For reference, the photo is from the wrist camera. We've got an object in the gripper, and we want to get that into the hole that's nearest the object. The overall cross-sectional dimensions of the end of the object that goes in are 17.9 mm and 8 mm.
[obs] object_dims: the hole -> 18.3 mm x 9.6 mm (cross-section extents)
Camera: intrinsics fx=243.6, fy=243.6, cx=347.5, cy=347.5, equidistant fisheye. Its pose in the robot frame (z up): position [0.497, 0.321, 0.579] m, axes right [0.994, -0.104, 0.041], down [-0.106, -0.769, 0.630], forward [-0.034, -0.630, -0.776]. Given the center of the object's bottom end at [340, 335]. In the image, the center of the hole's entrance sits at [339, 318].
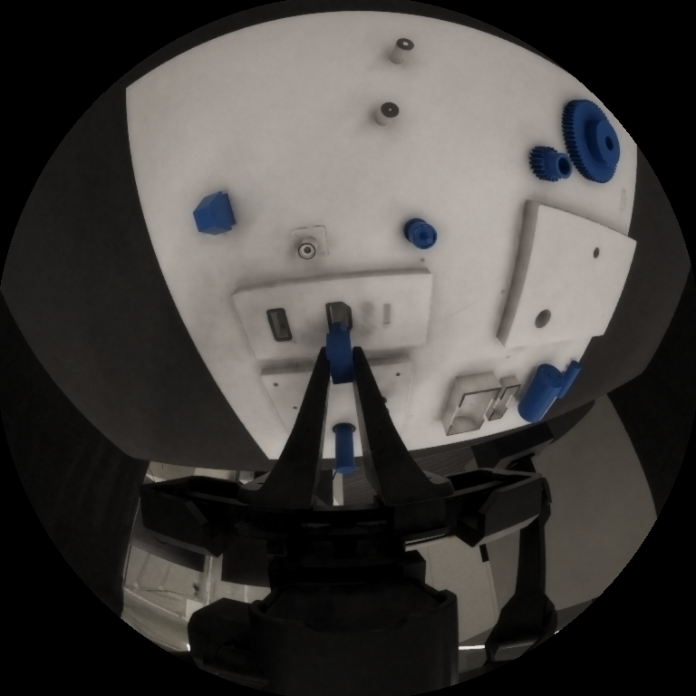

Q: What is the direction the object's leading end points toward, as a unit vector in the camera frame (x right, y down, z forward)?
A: [-0.05, -0.63, 0.78]
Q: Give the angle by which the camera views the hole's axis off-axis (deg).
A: 32°
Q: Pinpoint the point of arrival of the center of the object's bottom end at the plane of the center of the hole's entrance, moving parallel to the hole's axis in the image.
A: [340, 327]
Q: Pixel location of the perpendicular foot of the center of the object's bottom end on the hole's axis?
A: [339, 327]
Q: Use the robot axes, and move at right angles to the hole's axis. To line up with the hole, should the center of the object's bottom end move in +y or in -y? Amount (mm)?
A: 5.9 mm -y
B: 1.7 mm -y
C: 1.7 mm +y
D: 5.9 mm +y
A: D
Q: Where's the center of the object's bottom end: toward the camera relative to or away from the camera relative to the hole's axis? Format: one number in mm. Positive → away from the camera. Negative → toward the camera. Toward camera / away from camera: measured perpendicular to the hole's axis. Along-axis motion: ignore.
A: 5.9
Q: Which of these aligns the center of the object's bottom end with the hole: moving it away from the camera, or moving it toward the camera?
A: toward
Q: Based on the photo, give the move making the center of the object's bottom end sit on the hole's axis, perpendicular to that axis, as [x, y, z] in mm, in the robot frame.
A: [0.5, 5.9, 0.0]
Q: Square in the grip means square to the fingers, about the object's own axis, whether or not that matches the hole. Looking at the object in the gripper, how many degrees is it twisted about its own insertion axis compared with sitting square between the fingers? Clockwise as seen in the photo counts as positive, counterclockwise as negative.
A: -8°
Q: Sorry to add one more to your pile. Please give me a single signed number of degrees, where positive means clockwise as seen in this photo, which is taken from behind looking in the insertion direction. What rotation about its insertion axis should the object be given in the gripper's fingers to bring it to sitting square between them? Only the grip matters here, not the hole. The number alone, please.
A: 8
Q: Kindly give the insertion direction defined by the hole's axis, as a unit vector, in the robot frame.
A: [0.00, 0.00, -1.00]
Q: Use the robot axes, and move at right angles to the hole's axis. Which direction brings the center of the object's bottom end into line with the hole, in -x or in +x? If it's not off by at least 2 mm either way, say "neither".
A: neither
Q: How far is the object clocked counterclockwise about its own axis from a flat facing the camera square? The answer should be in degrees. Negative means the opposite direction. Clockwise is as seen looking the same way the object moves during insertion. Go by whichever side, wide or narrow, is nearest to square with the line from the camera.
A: 6
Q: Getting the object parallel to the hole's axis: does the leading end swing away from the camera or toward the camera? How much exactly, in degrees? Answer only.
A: 0°
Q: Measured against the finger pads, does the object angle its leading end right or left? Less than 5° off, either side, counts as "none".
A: none
